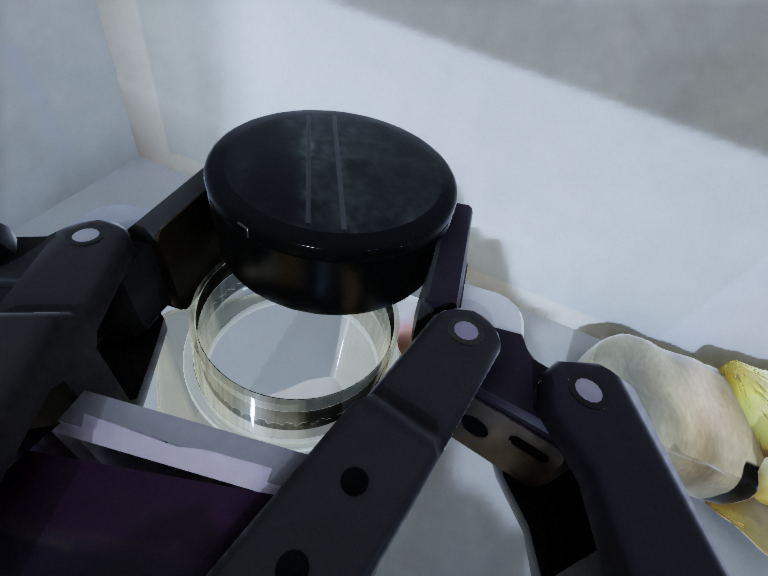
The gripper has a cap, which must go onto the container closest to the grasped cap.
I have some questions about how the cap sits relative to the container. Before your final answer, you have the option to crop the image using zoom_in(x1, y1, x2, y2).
zoom_in(140, 120, 510, 490)
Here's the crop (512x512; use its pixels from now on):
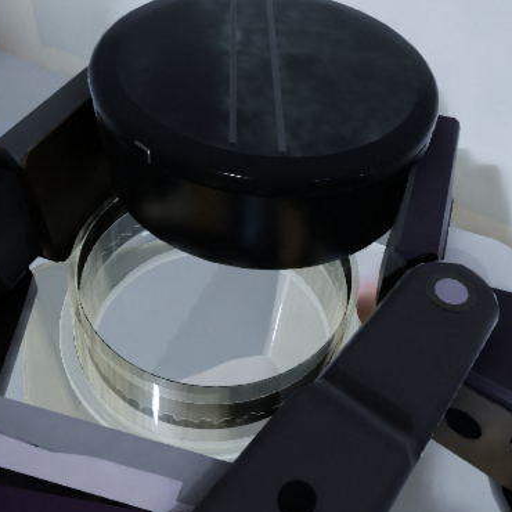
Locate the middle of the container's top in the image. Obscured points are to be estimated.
(223, 260)
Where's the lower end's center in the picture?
(267, 155)
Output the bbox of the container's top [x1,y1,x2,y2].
[67, 164, 359, 395]
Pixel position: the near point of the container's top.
(202, 397)
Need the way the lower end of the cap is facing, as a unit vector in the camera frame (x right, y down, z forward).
[-0.15, 0.66, 0.73]
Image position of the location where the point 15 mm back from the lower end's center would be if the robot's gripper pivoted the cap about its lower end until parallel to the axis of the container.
(277, 86)
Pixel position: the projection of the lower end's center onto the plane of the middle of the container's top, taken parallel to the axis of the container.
(262, 189)
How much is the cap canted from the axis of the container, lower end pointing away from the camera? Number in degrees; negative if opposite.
-1
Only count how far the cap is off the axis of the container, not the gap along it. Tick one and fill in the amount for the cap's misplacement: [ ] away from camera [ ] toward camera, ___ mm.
Away from camera, 18.7 mm
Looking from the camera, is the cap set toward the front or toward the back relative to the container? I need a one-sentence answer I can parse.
It is set toward the back.
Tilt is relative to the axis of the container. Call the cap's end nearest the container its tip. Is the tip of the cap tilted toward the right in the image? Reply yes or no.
yes
